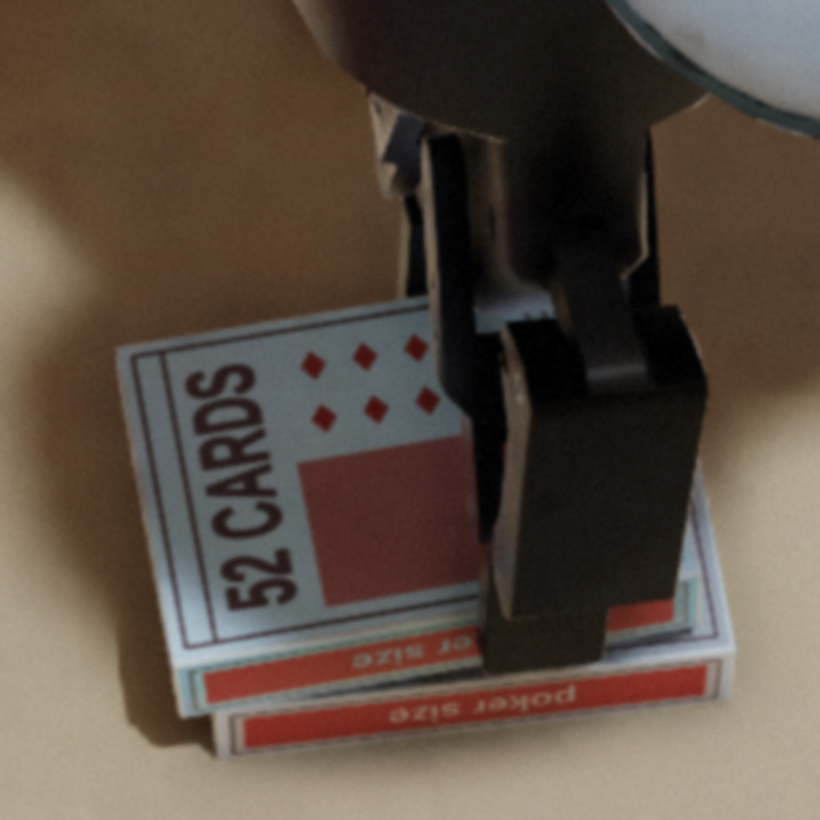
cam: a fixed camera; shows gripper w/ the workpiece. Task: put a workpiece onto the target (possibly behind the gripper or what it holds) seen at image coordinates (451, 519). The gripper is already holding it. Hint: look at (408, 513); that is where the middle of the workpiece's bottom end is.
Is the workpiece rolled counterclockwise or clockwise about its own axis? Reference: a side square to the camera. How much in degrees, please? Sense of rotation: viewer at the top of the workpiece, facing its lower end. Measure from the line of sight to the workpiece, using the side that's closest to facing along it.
7° counterclockwise

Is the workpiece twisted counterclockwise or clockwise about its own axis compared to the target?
Counterclockwise

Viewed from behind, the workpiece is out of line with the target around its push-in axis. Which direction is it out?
Counterclockwise

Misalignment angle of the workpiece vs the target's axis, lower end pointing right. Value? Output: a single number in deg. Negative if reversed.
2

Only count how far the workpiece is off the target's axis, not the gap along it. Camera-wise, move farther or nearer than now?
Farther

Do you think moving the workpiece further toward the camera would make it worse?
Yes

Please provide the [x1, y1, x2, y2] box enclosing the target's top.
[170, 335, 739, 712]

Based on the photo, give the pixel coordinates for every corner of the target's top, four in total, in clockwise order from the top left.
(170, 389), (678, 335), (739, 651), (211, 712)

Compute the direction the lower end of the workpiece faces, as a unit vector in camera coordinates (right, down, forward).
[-0.02, 0.53, 0.85]

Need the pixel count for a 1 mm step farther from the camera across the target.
4.9

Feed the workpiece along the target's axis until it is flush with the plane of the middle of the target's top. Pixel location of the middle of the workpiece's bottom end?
(408, 522)

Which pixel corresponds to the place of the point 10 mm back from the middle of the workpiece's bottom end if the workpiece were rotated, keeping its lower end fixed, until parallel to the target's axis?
(408, 482)
